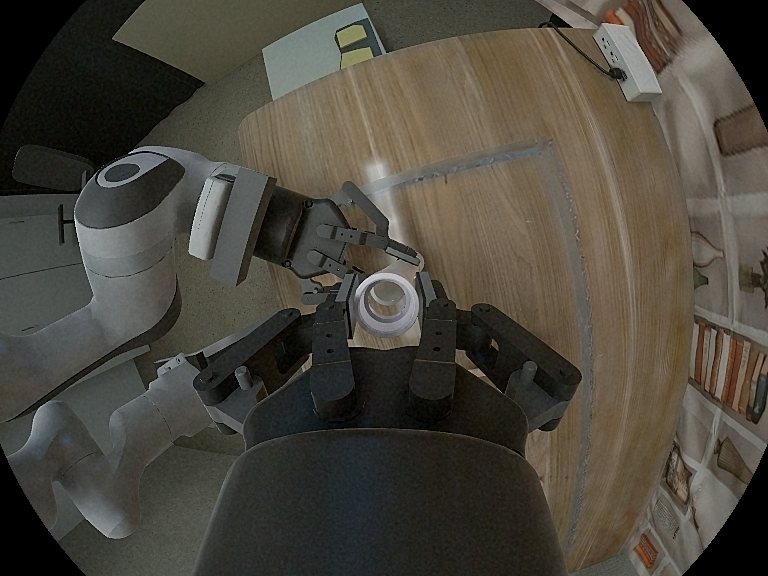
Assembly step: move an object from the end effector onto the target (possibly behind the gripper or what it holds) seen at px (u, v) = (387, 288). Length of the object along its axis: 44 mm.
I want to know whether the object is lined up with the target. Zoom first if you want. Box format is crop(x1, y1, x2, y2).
crop(350, 230, 460, 340)
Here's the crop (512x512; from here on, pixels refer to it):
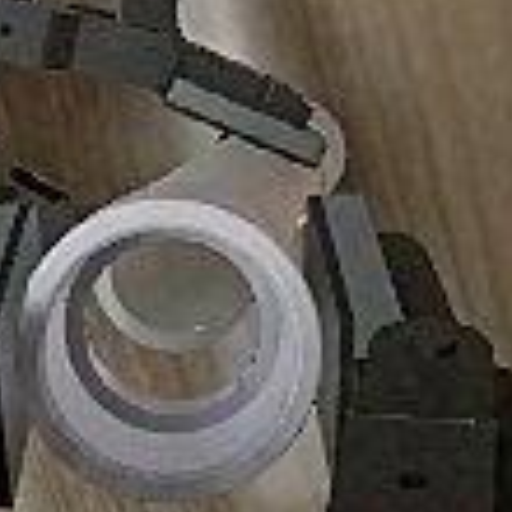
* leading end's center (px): (177, 304)
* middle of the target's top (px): (172, 270)
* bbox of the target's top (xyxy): [91, 187, 255, 351]
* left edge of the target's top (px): (90, 267)
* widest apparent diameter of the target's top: 168 px
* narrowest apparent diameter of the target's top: 159 px
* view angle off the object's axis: 7.2°
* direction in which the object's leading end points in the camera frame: [0.04, -0.10, 0.99]

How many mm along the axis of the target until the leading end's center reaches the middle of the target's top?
Unclear when looking along the axis: probably 12 to 34 mm. A look from the side would help.
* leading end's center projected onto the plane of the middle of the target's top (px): (204, 272)

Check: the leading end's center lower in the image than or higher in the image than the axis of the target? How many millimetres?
0.2 mm lower

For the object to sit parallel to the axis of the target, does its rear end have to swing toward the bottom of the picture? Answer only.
yes

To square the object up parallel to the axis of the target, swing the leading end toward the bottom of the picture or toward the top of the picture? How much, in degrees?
4.8° up
